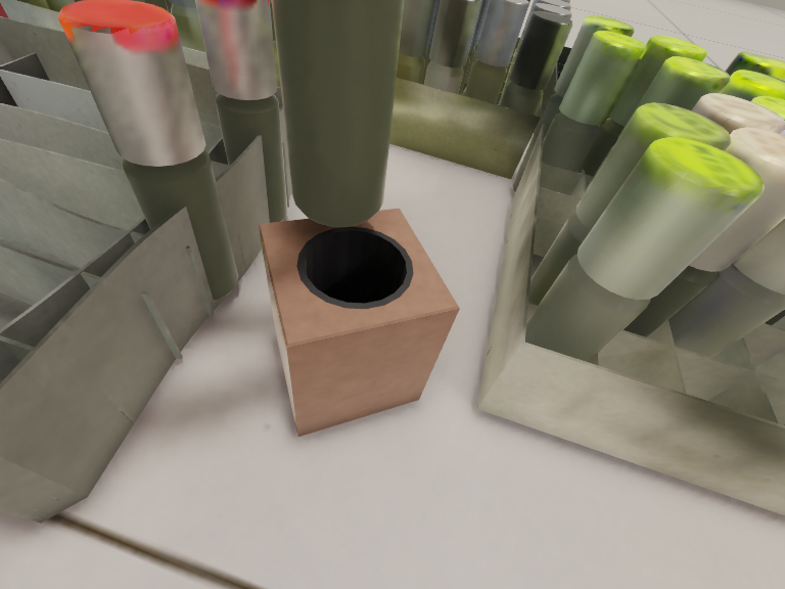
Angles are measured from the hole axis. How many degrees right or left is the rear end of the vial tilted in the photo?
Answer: 2° left.
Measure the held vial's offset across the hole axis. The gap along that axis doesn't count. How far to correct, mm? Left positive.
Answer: -4.9 mm
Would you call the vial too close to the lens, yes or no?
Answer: No
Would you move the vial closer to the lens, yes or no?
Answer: Yes
